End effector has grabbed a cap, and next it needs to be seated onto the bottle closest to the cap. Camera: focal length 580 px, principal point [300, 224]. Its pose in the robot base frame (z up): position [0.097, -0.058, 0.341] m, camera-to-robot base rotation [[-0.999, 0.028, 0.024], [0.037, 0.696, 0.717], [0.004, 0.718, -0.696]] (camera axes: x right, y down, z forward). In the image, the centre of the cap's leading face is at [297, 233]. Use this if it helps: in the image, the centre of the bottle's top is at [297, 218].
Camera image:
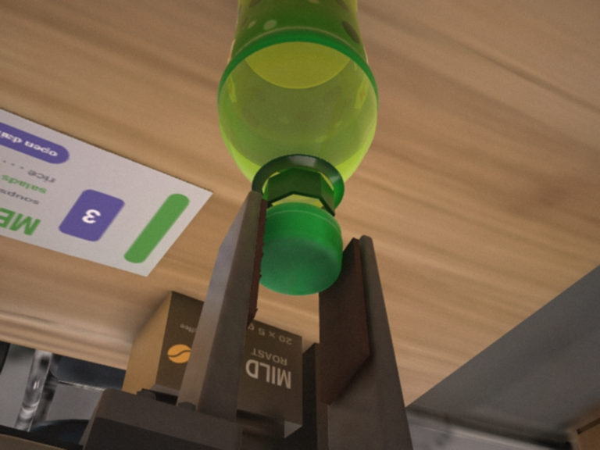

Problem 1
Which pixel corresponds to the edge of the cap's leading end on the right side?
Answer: [341, 236]
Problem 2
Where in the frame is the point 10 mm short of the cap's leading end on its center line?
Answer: [295, 256]
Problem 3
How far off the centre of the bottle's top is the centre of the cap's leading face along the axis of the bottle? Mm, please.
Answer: 5 mm
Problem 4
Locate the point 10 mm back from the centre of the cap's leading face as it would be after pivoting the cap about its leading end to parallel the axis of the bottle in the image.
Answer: [297, 256]
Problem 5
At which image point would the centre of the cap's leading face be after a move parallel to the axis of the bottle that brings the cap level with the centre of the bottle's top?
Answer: [297, 222]
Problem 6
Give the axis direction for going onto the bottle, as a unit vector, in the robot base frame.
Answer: [0.00, 0.00, -1.00]
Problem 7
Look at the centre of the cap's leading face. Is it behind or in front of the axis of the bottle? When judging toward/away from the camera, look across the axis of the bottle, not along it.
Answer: behind
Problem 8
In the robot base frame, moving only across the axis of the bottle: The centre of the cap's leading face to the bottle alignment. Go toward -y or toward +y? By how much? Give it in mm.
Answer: -y, 2 mm
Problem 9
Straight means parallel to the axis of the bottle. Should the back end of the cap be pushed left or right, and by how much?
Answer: Right, 4°
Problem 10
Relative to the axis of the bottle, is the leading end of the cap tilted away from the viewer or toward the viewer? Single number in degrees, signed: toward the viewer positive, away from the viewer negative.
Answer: 1
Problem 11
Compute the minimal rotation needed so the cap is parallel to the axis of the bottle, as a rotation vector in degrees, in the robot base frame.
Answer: [1, -4, 0]
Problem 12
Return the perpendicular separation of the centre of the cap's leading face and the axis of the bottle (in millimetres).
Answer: 2 mm
